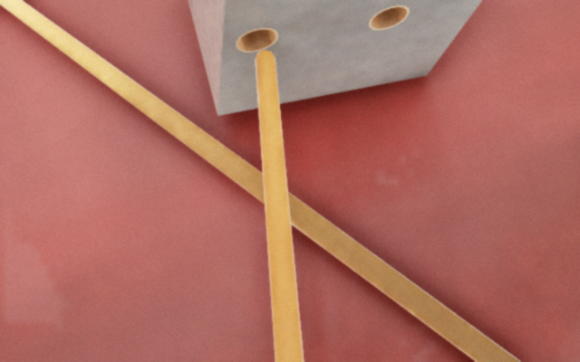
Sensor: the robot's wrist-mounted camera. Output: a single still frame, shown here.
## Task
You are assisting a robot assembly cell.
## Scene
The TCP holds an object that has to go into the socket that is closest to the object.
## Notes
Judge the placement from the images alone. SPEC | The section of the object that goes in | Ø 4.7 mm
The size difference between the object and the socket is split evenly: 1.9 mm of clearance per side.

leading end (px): [264, 53]
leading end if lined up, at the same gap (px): [263, 61]
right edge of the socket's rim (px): [276, 35]
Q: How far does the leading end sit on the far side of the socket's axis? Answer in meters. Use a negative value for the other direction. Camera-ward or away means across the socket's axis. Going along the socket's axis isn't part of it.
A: -0.0033
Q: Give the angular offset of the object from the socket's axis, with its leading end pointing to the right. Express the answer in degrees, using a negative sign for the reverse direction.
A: 10
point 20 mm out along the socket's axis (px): [280, 122]
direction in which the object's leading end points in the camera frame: [-0.08, -0.96, 0.27]
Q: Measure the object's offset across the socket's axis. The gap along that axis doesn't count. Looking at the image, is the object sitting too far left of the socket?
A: No
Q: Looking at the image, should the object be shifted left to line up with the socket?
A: Yes
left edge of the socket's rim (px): [238, 46]
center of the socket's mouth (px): [257, 40]
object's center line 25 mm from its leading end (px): [273, 165]
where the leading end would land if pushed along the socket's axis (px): [258, 32]
